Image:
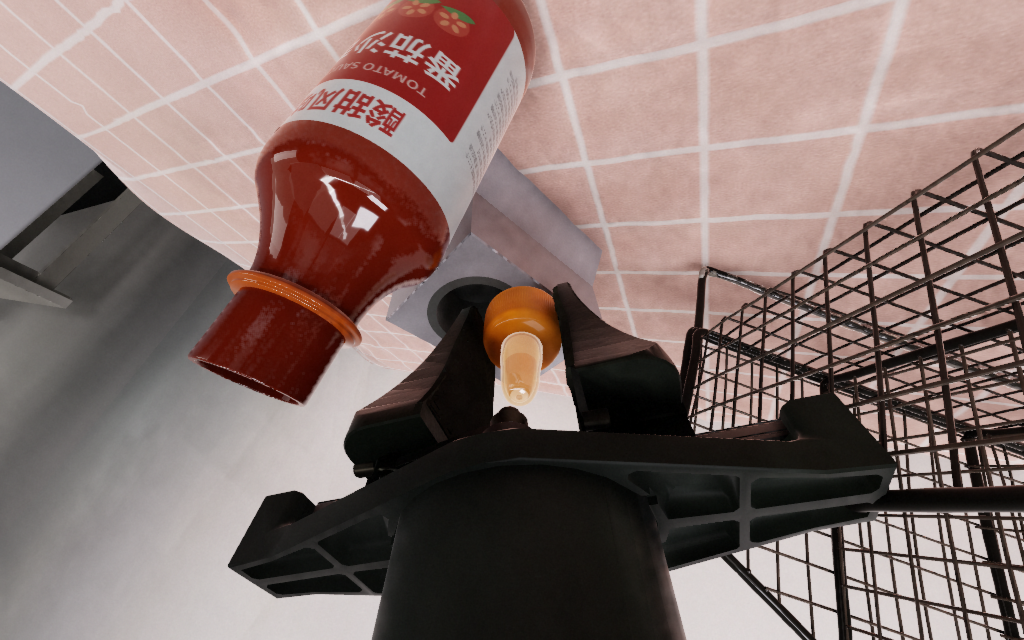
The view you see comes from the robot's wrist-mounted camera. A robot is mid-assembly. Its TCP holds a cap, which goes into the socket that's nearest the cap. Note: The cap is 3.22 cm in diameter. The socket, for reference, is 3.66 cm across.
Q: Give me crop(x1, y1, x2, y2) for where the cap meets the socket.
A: crop(380, 190, 690, 500)
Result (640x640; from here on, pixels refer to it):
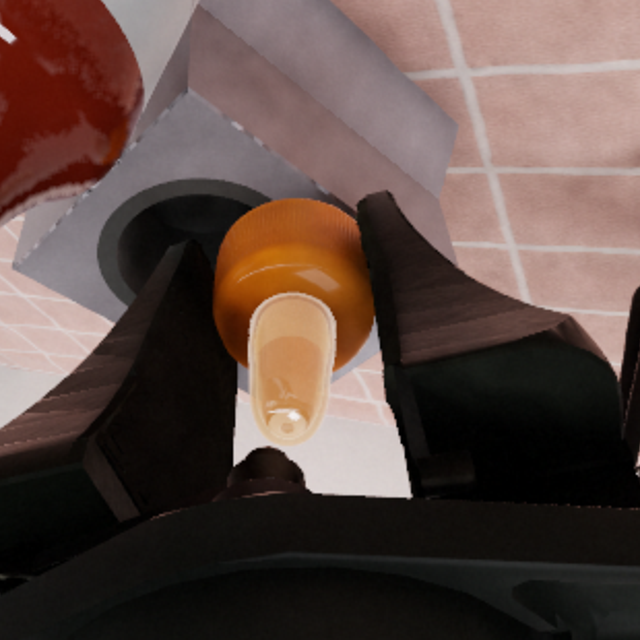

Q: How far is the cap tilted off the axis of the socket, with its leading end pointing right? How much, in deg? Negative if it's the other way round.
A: +4

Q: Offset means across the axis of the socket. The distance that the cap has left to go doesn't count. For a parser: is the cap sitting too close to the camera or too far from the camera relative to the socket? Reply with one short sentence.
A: It is too close to the camera.

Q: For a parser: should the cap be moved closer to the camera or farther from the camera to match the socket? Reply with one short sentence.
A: It should be moved farther from the camera.

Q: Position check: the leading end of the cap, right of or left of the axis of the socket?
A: Right

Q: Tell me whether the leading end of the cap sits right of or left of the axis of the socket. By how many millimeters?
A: Right, 20 mm

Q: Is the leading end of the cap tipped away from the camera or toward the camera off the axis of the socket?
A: Away

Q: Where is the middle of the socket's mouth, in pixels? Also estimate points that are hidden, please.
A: (202, 260)

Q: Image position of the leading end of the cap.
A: (296, 268)

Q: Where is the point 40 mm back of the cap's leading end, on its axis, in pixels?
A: (294, 391)

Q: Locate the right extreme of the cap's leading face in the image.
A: (375, 268)

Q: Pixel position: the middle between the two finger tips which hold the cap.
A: (292, 266)

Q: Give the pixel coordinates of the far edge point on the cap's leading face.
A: (294, 333)

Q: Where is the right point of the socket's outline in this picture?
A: (286, 257)

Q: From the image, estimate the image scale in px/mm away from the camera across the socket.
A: 3.4

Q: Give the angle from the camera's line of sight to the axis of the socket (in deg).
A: 43°

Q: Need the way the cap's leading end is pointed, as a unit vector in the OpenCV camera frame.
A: [0.03, -0.50, 0.87]

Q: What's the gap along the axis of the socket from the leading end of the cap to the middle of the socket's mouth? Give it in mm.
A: 9 mm

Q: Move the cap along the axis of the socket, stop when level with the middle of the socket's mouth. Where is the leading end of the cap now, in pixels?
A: (293, 237)

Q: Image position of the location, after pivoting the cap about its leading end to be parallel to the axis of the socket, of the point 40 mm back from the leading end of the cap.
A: (311, 432)

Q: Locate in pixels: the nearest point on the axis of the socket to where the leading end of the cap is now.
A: (201, 291)
